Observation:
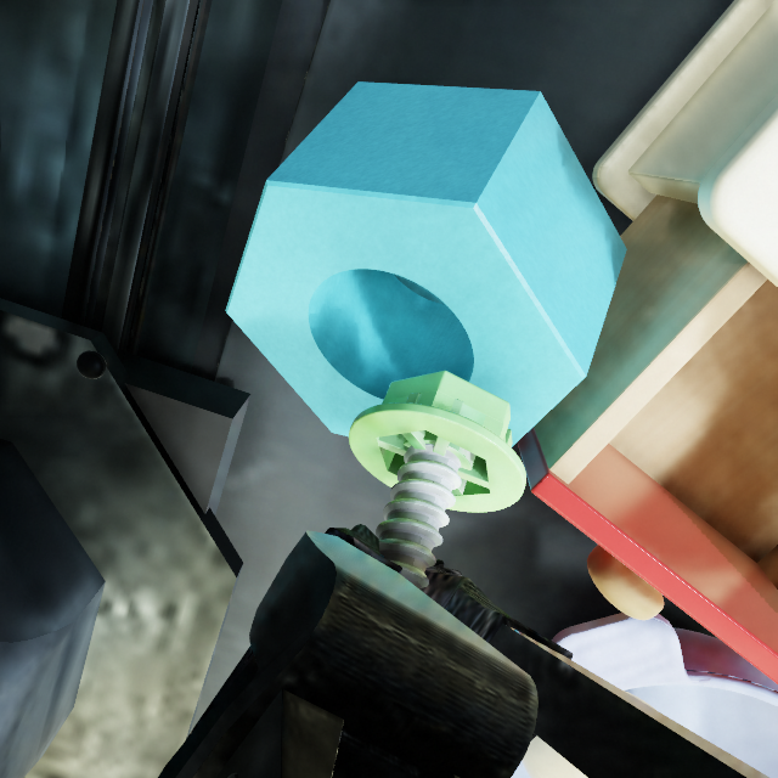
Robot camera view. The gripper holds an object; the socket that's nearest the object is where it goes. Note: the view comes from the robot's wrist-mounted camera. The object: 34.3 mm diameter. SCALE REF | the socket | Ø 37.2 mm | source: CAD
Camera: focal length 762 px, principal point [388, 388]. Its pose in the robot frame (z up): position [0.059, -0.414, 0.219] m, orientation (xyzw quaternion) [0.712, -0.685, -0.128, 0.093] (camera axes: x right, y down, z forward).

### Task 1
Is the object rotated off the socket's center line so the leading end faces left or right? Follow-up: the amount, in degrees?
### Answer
5 deg left
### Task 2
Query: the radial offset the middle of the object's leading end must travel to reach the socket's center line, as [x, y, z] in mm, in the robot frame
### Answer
[4.8, 17.2, -3.9]
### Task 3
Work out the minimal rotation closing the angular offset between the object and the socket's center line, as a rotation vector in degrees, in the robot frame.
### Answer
[-1, 8, -4]
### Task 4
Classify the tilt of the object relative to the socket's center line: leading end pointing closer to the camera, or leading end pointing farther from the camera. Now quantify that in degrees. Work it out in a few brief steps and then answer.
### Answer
If it were straight, the object would be seen about 51° from end-on
It's seen about 58° from end-on
Its tail end leans 58 - 51 = 7° farther from the camera, so its leading end points closer to the camera
So: 7 deg closer
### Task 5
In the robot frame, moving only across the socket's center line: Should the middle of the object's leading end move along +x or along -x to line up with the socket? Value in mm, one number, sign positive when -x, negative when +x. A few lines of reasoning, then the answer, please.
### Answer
Move right ≈ -18.0 mm, along [-0.41, -0.91, 0.12]
Move farther from the camera ≈ 3.1 mm, along [-0.78, 0.28, -0.55]
x: -18.0 × -0.41 + 3.1 × -0.78 = 5.0 mm
So: -5.0
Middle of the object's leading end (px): [453, 411]
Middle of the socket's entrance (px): [388, 342]
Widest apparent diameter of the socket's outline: 178 px
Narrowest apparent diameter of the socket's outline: 119 px
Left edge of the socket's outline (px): [309, 301]
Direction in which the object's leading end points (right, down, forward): [0.33, -0.79, 0.53]
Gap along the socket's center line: 11.0 mm
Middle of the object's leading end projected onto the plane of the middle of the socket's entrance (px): [470, 373]
